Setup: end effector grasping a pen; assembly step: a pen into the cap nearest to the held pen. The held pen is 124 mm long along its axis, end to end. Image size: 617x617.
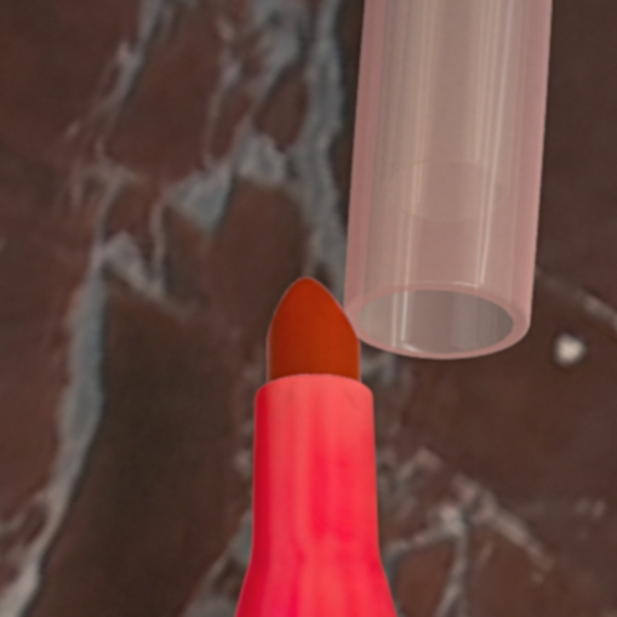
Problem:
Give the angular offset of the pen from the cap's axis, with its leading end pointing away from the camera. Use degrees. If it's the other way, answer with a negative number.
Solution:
0
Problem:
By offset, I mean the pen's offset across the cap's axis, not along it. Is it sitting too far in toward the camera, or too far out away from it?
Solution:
Too far in toward the camera
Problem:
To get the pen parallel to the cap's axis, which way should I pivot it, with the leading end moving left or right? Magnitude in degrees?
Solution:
5 deg right
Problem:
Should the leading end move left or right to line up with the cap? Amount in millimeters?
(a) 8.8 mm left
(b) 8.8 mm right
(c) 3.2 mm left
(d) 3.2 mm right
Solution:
b
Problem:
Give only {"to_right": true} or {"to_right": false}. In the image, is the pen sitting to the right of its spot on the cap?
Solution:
{"to_right": false}
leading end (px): (313, 292)
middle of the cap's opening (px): (435, 323)
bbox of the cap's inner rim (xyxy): [361, 291, 508, 352]
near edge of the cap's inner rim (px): (440, 291)
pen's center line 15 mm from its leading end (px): (314, 515)
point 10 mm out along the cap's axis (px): (426, 449)
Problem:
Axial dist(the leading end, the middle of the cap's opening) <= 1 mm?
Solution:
no
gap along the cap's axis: 5.4 mm
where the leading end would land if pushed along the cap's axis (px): (319, 213)
